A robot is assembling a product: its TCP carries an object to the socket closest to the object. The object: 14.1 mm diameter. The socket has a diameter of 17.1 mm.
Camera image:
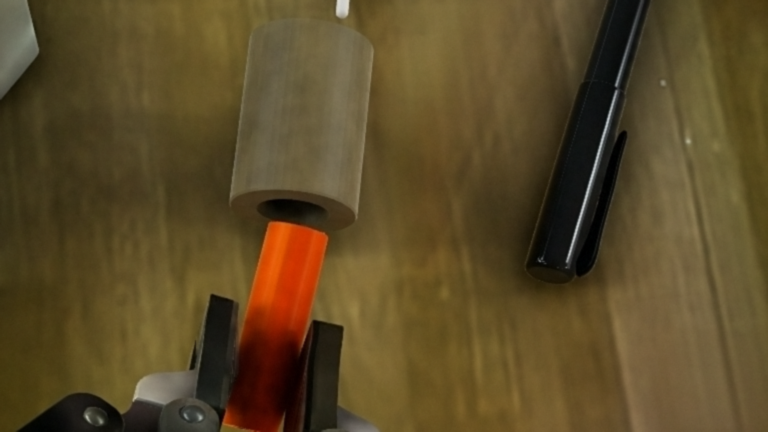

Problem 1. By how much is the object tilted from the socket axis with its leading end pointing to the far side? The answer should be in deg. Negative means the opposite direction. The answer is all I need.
-10
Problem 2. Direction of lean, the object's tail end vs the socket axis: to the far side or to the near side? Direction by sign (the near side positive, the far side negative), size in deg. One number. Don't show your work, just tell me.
-10
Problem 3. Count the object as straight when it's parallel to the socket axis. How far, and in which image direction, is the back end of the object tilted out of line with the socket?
7° to the left
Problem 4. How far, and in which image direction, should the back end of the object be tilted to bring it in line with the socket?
7° to the right
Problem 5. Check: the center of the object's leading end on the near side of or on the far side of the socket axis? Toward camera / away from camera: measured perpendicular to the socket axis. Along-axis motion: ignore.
near side
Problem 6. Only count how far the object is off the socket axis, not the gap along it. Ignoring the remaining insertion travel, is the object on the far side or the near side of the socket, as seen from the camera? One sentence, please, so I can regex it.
It is on the near side.
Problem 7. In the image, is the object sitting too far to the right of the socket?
Yes
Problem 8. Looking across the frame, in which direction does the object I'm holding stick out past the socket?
To the right.
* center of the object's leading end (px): [298, 229]
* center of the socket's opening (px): [293, 212]
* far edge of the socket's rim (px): [291, 223]
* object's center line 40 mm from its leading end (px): [256, 400]
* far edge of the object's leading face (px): [298, 233]
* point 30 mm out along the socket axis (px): [279, 336]
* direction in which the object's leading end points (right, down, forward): [0.23, -0.96, 0.16]
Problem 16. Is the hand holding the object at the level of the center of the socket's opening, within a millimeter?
no
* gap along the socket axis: 5.1 mm
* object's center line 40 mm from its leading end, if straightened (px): [279, 399]
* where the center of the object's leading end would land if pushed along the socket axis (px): [301, 208]
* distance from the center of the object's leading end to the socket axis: 3.5 mm
